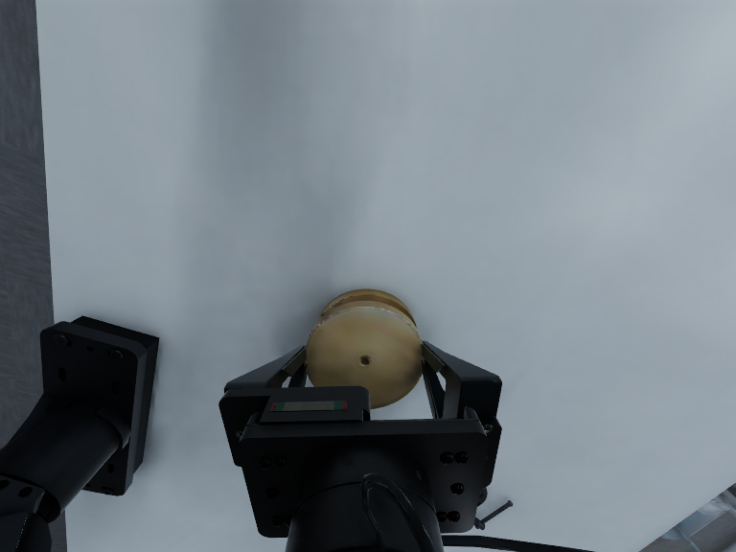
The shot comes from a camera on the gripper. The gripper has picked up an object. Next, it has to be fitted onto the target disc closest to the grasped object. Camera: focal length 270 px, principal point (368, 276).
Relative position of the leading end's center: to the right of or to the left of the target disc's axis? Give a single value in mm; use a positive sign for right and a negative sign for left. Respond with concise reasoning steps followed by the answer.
Leading end at (364, 353), target disc at (366, 341)
Gap along the axis ≈ 21.5 mm
Pushed straight on, it lands at (364, 337)
Its miss has a component of 1.5 px left
Scale that way ≈ 1.16 px/mm
Offset = 1.5 / 1.16 = 1.3 mm
So: -1.3
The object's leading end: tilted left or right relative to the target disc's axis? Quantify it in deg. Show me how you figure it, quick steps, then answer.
Leading end at (364, 353)
10 mm back along its center line: (364, 361)
If it were straight, that would be at (365, 361)
The difference has a component of 0.0 px left
At about 1.33 px/mm, that's 0.0 / 1.33 = 0.0 mm
Its rear end leans asin(0.0 / 10) = 0° that way
So: 0 degrees
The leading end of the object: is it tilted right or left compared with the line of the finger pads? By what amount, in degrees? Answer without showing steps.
0 degrees
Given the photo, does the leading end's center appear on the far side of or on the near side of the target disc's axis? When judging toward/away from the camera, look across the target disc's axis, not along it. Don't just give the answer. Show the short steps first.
Leading end at (364, 353), target disc at (366, 341)
Gap along the axis ≈ 21.5 mm
Pushed straight on, it lands at (364, 337)
Its miss has a component of 4.4 px to the near side
Scale that way ≈ 0.96 px/mm
Offset = 4.4 / 0.96 = 4.6 mm
So: near side
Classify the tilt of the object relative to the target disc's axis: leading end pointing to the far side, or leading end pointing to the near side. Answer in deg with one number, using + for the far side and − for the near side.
4
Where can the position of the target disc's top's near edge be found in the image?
(365, 294)
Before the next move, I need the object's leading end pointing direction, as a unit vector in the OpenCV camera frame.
[-0.02, -0.32, 0.95]
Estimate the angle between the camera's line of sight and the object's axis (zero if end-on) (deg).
34 degrees
